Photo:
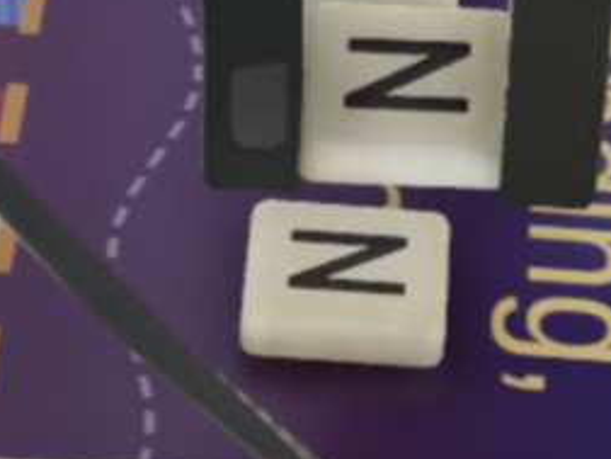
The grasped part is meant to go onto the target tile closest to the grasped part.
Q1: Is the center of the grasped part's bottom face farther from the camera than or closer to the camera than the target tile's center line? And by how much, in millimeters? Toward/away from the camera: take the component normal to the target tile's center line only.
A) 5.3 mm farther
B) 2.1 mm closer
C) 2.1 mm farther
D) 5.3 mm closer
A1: D
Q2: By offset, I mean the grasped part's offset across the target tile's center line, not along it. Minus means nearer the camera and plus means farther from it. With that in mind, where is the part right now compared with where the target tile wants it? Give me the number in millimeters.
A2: -5.3 mm
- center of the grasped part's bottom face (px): (406,109)
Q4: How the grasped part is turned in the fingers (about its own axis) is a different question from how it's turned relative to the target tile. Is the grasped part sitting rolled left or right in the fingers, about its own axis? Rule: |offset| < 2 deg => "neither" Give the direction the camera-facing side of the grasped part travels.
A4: neither
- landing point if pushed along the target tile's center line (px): (390,301)
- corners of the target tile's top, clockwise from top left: (253,193), (451,208), (446,335), (239,320)
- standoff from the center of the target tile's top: 22.7 mm
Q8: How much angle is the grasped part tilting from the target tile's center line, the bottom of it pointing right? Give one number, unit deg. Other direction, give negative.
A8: +2
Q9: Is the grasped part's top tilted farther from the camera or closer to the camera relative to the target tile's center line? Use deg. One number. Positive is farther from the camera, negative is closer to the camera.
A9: -10
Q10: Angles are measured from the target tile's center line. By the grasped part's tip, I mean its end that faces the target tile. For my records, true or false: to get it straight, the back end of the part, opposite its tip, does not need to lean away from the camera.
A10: False
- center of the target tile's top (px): (347,263)
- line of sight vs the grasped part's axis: 44 deg
